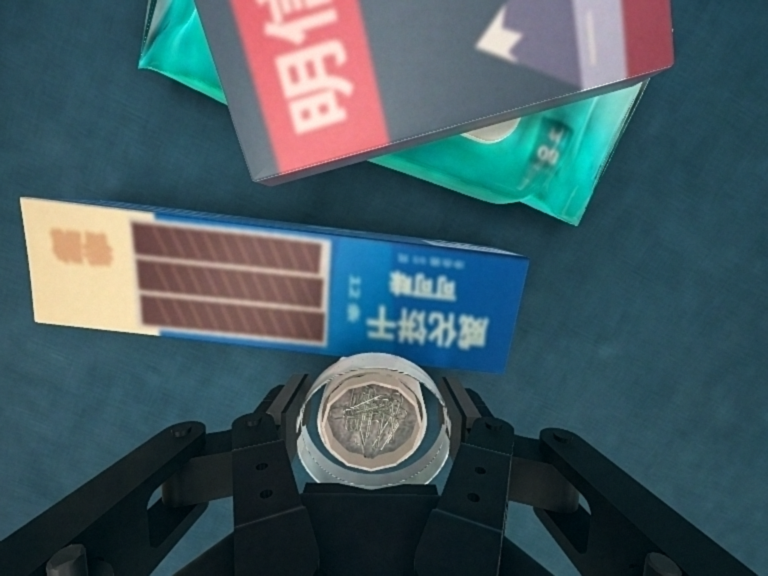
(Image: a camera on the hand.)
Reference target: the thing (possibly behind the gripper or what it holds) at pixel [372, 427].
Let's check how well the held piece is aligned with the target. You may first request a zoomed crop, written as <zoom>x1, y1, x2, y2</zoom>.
<zoom>230, 250, 520, 540</zoom>
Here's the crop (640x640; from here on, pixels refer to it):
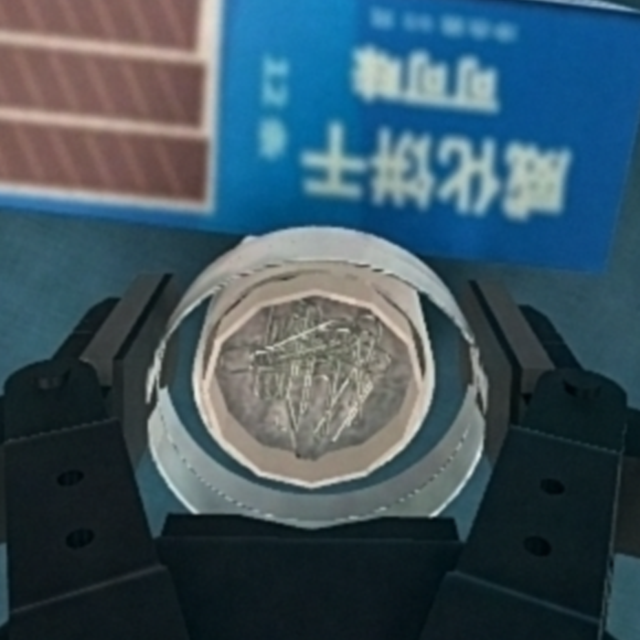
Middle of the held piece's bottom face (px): [318, 367]
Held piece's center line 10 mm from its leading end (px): [317, 403]
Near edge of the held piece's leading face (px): [319, 226]
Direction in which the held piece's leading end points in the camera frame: [-0.02, -0.25, 0.97]
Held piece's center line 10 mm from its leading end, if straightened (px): [317, 401]
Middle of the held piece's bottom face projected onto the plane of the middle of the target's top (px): [318, 296]
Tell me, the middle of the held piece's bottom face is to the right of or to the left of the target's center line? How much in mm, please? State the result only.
0.8 mm right
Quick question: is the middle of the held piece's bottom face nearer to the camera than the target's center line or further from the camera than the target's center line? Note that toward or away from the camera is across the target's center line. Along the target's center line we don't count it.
Nearer
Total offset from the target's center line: 23.6 mm
